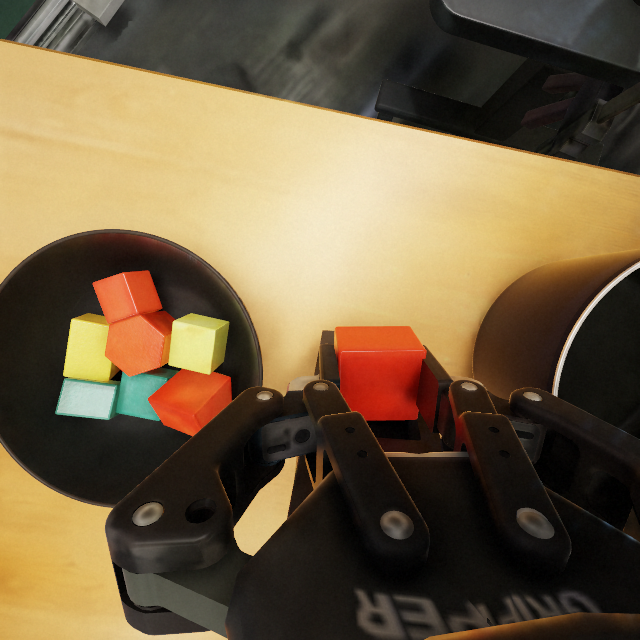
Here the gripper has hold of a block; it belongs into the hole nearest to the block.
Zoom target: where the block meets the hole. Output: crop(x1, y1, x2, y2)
crop(260, 300, 450, 490)
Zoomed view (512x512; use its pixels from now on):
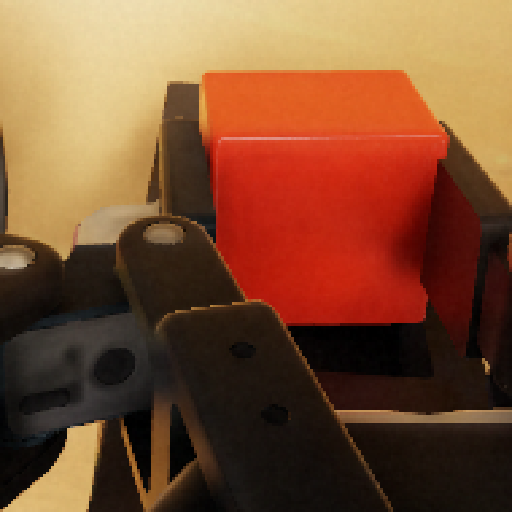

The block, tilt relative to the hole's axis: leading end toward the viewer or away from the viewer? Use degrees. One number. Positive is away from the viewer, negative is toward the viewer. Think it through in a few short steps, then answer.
If it were straight, the block would be seen about 51° from end-on
It's seen about 55° from end-on
Its tail end leans 55 - 51 = 4° away from the viewer, so its leading end points toward the viewer
So: -4

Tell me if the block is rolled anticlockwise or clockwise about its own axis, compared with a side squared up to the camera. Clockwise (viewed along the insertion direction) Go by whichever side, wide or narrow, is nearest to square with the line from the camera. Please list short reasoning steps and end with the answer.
Across its leading end, its midline runs from [201, 282] to [405, 280]
Square to the camera, that would run from [201, 270] to [408, 293]
So it's rolled about 12° anticlockwise
So: anticlockwise

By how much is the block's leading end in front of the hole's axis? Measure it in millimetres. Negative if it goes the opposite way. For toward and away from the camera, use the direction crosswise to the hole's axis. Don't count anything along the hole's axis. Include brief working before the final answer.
Leading end at [303, 281], hole at [302, 306]
Gap along the axis ≈ 4.9 mm
Pushed straight in, it lands at [301, 303]
Its miss has a component of 2.9 px away from the viewer
Scale that way ≈ 3.77 px/mm
Offset = 2.9 / 3.77 = 0.8 mm
So: -0.8

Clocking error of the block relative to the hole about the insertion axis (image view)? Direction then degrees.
CCW 7 deg

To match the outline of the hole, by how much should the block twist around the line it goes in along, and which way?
Clockwise, 7°.

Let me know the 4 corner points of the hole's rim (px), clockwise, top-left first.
[191, 244], [409, 259], [435, 379], [178, 360]

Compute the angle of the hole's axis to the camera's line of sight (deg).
49

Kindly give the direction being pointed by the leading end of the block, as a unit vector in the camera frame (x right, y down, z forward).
[-0.01, 0.92, 0.38]

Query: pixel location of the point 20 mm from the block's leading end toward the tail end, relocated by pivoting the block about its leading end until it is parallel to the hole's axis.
[312, 186]
